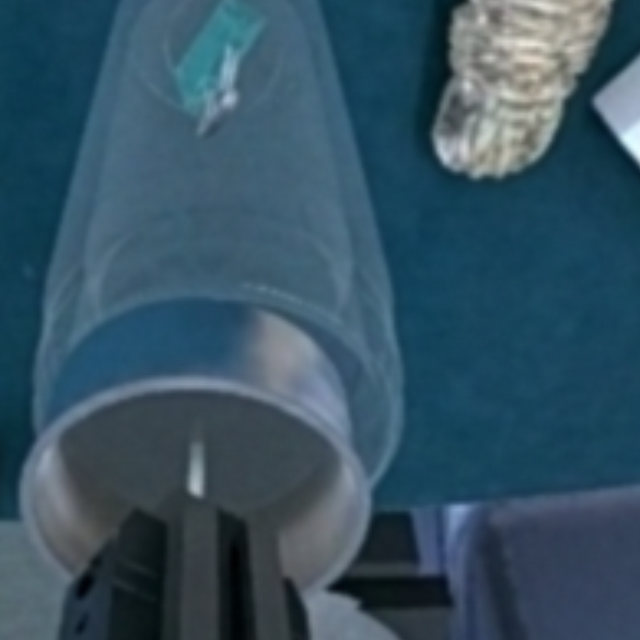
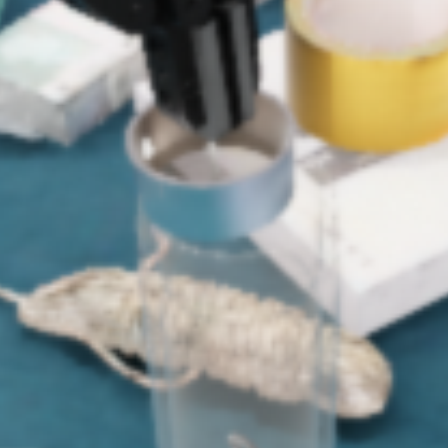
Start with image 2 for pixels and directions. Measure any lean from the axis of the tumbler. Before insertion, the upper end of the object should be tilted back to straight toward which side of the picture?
Right

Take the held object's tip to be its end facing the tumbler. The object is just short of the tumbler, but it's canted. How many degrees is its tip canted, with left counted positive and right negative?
-3°

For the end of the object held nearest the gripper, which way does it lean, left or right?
left

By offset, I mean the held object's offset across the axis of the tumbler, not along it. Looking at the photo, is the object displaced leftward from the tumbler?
Yes

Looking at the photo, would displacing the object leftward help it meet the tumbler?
No

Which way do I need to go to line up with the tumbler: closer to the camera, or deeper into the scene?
Deeper into the scene.
